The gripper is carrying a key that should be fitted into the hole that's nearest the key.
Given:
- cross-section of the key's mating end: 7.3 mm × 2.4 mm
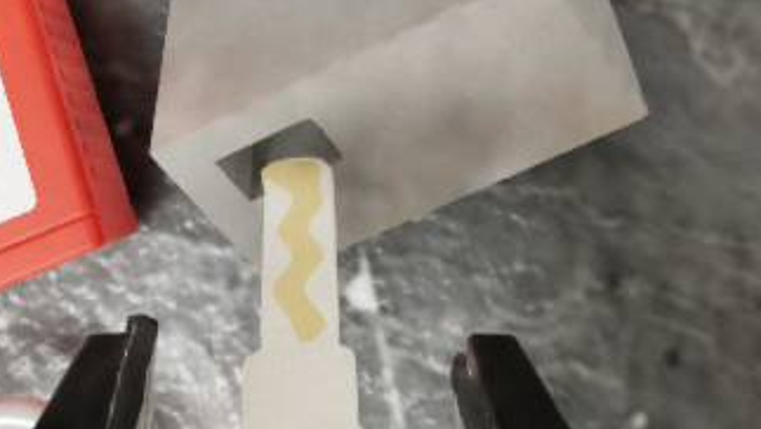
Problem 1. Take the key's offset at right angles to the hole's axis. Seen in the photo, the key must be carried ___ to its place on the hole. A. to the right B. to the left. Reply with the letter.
B
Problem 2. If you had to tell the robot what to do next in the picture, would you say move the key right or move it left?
I'd say move it left.
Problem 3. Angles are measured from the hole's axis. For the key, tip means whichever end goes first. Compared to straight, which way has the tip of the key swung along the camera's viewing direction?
Away from the camera
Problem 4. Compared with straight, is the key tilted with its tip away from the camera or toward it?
It's tilted with its tip away from the camera.
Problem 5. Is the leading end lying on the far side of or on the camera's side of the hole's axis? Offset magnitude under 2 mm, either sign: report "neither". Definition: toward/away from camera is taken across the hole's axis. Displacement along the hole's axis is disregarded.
neither
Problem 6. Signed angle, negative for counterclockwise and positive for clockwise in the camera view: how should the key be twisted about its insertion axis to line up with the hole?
-27°
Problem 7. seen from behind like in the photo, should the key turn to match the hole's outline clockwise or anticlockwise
anticlockwise
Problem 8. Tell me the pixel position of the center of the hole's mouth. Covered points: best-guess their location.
[279, 159]
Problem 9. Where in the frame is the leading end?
[296, 164]
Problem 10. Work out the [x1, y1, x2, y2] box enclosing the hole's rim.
[213, 116, 345, 201]
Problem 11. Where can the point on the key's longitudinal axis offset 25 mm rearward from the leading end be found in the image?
[297, 383]
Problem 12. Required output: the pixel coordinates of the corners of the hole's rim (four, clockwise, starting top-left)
[213, 161], [310, 116], [345, 158], [250, 201]
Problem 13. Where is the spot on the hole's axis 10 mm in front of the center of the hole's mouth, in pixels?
[278, 238]
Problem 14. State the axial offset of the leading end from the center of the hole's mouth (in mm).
1.3 mm
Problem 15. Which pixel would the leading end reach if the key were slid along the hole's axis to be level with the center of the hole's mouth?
[296, 155]
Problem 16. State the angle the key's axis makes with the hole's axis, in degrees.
2°
